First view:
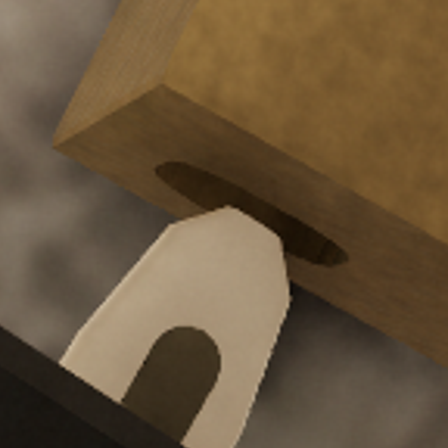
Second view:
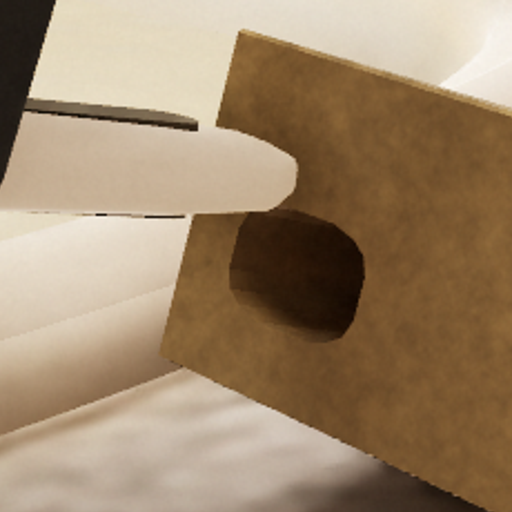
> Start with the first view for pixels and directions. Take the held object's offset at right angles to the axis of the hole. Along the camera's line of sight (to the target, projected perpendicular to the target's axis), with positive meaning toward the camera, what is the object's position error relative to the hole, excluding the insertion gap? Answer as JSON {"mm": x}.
{"mm": 7.3}
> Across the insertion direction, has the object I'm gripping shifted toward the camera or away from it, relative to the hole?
It has shifted toward the camera.
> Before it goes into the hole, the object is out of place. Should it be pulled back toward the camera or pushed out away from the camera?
Pushed out
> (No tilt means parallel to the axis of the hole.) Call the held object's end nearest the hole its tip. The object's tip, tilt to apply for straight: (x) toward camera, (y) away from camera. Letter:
y
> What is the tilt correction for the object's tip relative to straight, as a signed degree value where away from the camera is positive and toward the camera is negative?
+6°
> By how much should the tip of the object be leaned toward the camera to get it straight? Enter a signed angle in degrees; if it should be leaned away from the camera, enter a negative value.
-6°
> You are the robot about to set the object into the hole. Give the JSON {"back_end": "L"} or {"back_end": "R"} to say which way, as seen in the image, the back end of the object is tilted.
{"back_end": "L"}
